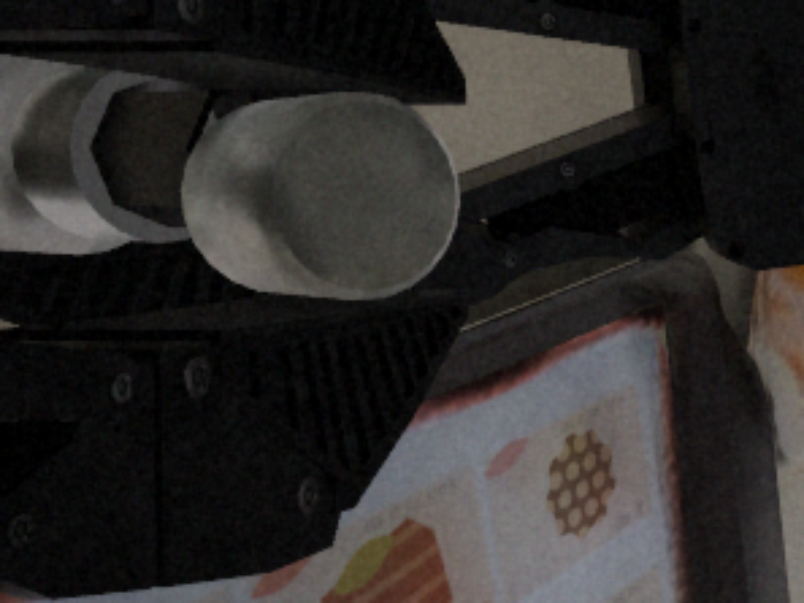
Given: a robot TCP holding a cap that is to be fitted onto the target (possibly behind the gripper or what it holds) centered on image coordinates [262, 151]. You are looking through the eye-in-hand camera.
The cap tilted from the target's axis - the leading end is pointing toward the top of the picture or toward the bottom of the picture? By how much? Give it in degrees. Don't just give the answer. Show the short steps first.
Leading end at [286, 197]
20 mm back along its center line: [349, 196]
If it were straight, that would be at [378, 199]
The difference has a component of 3.2 px toward the top of the picture
At about 6.74 px/mm, that's 3.2 / 6.74 = 0.5 mm
Its back end leans asin(0.5 / 20) = 1° that way, so its leading end points toward the bottom of the picture
Final answer: down, 1 degree

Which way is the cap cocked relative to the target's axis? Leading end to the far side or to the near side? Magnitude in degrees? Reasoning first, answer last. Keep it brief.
If it were straight, the cap would be seen about 38° from end-on
It's seen about 25° from end-on
Its back end leans 38 - 25 = 13° to the near side, so its leading end points to the far side
Final answer: far side, 13 degrees

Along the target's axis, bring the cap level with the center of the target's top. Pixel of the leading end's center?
[263, 196]

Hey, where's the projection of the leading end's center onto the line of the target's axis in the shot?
[285, 151]
